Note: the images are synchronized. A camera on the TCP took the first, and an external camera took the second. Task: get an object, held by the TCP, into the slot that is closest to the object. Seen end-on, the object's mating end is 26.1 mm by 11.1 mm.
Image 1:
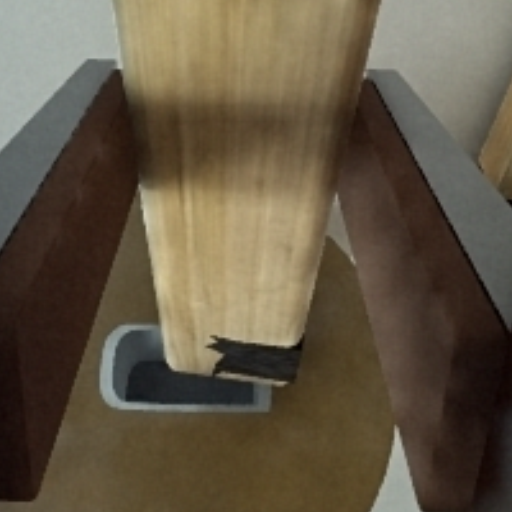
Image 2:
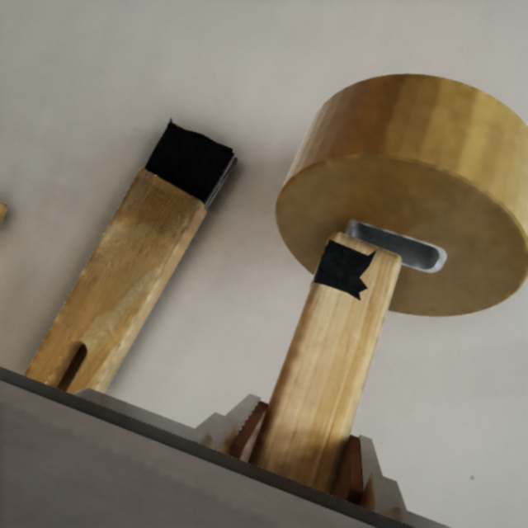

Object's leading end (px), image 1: (230, 355)
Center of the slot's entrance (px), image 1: (186, 365)
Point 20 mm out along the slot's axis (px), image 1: (181, 335)
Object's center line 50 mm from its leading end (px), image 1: (235, 222)
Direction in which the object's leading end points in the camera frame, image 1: [-0.03, 0.68, 0.73]
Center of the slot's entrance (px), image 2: (394, 247)
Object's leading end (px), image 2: (365, 247)
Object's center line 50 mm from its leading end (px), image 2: (320, 383)
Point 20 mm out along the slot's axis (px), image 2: (379, 296)
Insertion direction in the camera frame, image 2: [0.34, -0.80, 0.50]
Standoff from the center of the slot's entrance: 2.4 mm
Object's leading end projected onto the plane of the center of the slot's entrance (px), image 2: (367, 242)
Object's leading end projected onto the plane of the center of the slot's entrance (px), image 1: (230, 358)
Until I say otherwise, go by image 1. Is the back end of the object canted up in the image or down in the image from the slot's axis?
Up
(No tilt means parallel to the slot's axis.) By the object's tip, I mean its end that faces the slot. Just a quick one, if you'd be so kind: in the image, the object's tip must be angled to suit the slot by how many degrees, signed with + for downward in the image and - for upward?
-6°
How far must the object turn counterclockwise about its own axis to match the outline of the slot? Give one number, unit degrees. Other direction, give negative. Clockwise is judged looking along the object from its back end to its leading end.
7
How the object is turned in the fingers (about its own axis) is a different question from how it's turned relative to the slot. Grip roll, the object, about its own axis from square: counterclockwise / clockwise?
Clockwise
